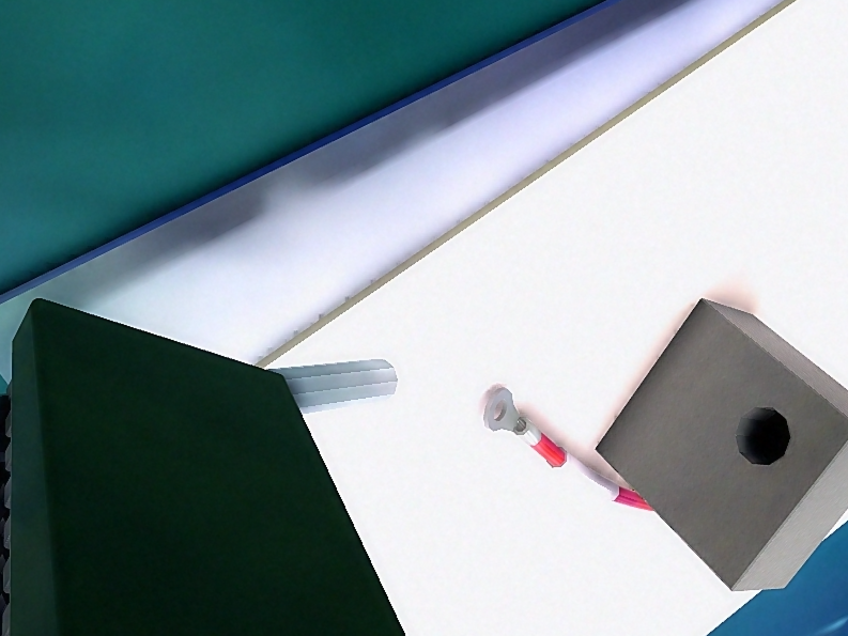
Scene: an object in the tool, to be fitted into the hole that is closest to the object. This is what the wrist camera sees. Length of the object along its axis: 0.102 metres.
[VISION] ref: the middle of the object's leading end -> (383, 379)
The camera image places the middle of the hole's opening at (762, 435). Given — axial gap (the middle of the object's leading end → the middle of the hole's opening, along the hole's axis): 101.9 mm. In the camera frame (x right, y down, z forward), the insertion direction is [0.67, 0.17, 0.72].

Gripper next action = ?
Tilt the object's rear end 8.5° up in the image and 13.9° away from the camera, pivoting on its leading end. Then guide it straight in.
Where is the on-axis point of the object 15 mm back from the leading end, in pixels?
(312, 388)
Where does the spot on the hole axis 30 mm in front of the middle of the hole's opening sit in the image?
(682, 423)
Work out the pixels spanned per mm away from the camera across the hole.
4.8
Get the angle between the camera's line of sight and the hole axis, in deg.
26.7°
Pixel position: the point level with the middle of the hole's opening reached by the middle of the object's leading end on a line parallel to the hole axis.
(760, 436)
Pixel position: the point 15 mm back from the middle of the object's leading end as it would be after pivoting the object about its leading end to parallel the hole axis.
(291, 365)
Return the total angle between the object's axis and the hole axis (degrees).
16.3°
